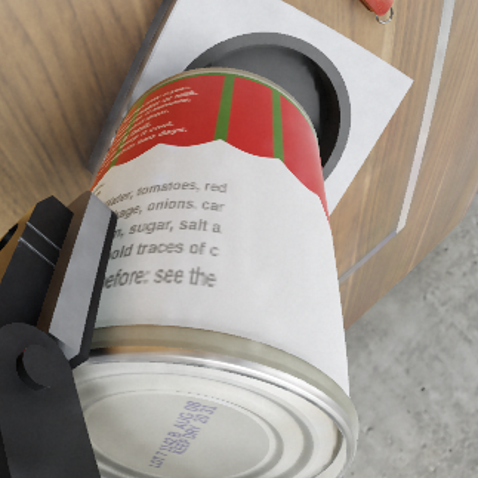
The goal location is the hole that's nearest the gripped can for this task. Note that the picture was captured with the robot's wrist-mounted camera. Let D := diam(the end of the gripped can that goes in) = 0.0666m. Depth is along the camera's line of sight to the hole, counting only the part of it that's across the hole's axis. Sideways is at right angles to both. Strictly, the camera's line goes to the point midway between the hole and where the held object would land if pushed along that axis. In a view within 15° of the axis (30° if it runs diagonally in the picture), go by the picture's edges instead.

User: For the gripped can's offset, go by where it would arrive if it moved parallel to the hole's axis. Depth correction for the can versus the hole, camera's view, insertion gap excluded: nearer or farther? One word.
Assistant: farther
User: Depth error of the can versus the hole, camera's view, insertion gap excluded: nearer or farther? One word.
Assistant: nearer
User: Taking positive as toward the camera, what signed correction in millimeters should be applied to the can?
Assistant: -12.2 mm
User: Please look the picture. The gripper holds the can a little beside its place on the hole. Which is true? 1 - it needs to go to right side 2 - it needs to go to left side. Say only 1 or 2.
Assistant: 1
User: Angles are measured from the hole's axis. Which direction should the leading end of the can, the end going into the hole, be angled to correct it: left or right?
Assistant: left
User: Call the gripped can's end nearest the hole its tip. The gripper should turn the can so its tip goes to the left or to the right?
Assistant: So the tip goes to the left.
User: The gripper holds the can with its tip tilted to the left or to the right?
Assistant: The tip is tilted to the right.
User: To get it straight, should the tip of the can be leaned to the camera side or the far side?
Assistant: Lean it 4° to the far side.
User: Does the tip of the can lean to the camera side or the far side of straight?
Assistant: It leans to the camera side, by 4°.
